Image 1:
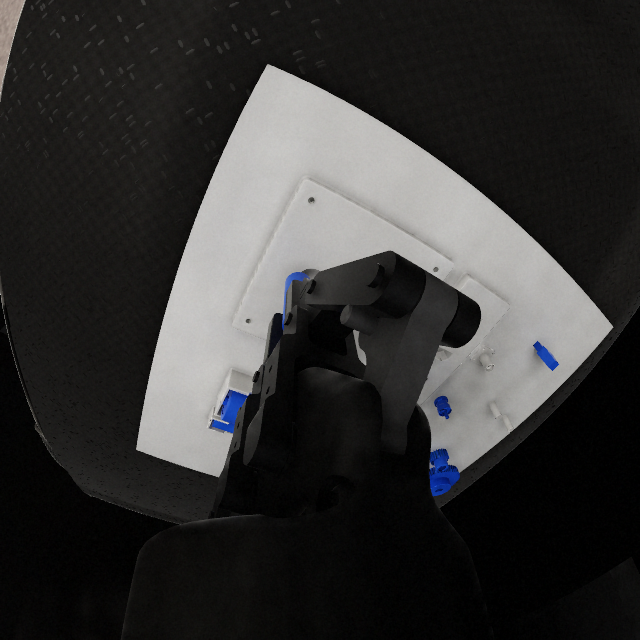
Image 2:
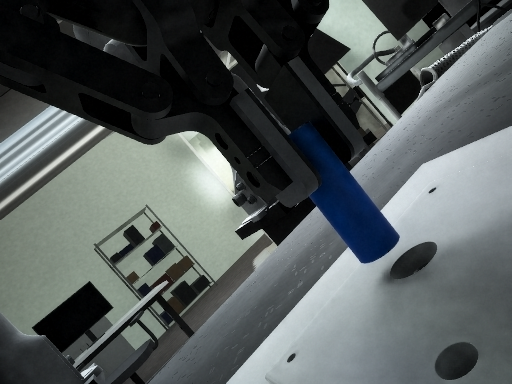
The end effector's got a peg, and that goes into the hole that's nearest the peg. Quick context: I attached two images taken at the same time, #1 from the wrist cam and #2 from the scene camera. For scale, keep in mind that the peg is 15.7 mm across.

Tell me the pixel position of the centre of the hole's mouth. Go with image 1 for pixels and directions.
(311, 281)

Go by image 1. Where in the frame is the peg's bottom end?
(298, 283)

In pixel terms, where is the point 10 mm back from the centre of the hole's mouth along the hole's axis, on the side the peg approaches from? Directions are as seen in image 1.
(311, 289)

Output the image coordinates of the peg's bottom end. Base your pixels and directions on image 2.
(380, 249)

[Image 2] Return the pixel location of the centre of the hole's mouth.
(412, 259)

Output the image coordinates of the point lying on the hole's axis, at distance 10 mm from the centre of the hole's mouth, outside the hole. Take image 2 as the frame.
(392, 236)

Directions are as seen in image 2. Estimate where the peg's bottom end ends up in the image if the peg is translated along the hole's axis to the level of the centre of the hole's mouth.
(393, 264)

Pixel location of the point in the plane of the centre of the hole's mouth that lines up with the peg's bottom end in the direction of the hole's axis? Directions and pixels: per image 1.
(298, 278)

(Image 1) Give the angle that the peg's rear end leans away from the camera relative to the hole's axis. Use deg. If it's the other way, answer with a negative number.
-4

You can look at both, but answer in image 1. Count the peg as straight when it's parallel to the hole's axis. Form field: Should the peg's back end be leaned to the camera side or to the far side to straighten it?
The back end should be leaned 4° to the far side.

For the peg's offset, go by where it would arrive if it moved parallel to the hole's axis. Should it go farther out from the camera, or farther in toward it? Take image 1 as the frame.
Farther out from the camera, 2.1 mm.

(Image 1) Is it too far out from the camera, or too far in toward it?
Too far in toward the camera, 2.1 mm.
